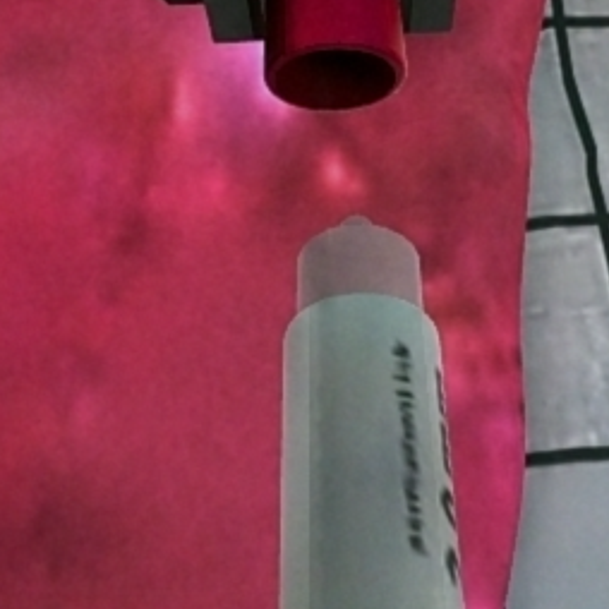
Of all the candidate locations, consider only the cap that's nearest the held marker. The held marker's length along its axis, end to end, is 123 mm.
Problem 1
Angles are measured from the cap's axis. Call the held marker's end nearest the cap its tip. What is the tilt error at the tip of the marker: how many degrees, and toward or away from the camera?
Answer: 18° away from the camera

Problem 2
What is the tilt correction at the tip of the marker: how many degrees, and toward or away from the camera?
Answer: 18° toward the camera

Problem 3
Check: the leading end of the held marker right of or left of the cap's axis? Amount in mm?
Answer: 1.5 mm right

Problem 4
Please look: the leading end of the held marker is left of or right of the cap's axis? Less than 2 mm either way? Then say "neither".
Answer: neither

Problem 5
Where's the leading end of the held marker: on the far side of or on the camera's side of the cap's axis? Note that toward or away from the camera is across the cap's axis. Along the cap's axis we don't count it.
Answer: camera's side
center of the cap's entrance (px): (335, 80)
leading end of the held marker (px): (356, 219)
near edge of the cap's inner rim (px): (333, 48)
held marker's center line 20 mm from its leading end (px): (362, 379)
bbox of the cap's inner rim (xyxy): [274, 48, 396, 109]
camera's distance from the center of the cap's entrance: 14.8 cm
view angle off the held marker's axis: 49 degrees
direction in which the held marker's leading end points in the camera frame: [0.02, -0.65, 0.76]
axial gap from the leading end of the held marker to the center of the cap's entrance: 17.7 mm
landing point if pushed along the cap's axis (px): (348, 75)
